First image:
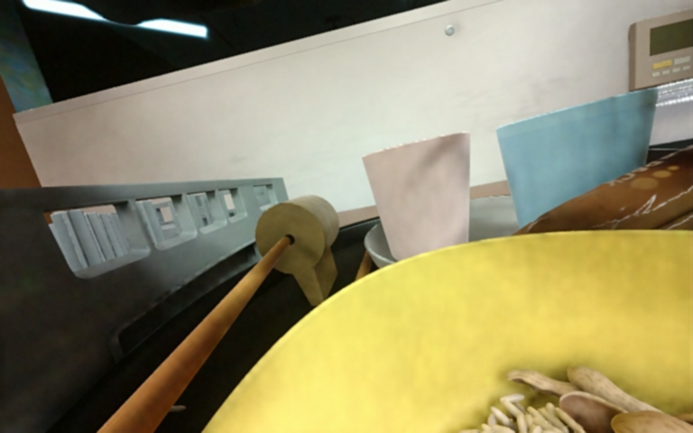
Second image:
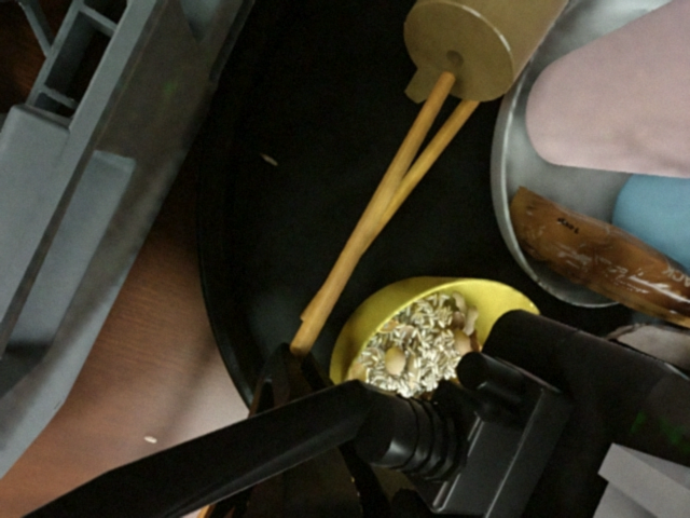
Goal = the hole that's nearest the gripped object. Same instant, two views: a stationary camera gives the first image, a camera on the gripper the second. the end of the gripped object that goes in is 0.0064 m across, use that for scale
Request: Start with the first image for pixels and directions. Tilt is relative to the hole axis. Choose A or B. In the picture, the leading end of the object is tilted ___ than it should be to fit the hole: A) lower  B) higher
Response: B
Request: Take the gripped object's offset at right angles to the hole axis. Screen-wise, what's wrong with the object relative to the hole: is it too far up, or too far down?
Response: It's too far up on the screen.
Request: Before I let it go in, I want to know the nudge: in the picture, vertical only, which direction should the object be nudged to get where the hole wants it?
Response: Down
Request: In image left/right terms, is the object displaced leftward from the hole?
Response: No
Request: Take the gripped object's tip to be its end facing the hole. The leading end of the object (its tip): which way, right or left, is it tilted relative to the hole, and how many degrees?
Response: Left, 8°
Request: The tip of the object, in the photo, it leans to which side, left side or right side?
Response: left
